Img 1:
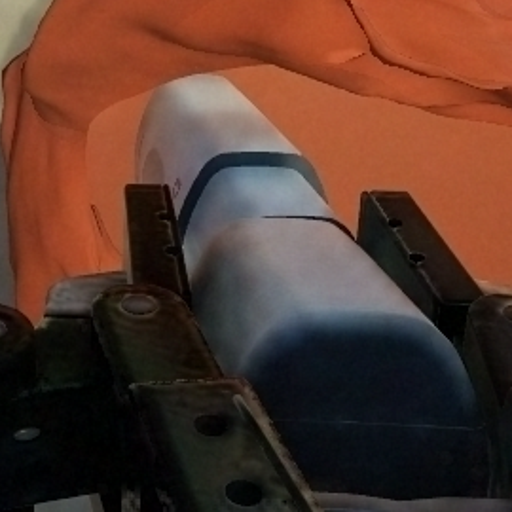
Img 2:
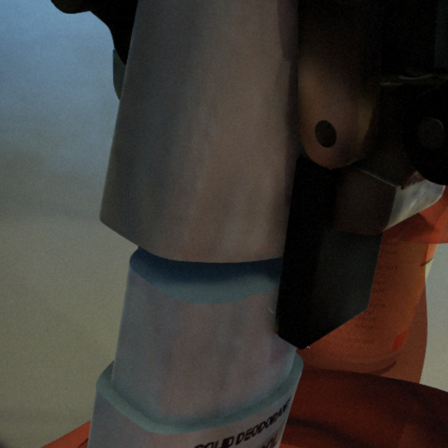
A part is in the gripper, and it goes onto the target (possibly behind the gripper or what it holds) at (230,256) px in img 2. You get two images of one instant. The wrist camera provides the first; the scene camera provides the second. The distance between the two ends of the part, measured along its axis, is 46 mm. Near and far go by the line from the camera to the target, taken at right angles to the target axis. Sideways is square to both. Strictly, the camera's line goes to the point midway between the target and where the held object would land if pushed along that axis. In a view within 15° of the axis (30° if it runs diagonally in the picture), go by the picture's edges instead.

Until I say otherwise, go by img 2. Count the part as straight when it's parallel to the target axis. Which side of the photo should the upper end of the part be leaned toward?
The left.

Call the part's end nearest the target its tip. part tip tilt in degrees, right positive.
-2

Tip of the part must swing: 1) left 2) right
2

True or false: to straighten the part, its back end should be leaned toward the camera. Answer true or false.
true

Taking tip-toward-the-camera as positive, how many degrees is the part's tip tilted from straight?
6 degrees

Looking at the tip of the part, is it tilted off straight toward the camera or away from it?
Toward

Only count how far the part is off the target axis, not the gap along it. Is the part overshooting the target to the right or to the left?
left

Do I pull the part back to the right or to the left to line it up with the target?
right

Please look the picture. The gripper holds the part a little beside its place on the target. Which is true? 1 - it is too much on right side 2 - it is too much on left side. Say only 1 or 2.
2

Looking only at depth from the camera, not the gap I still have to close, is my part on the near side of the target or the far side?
It's on the far side.

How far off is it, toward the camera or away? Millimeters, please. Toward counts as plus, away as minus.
-0.8 mm

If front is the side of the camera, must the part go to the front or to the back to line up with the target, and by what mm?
To the front, 0.8 mm.
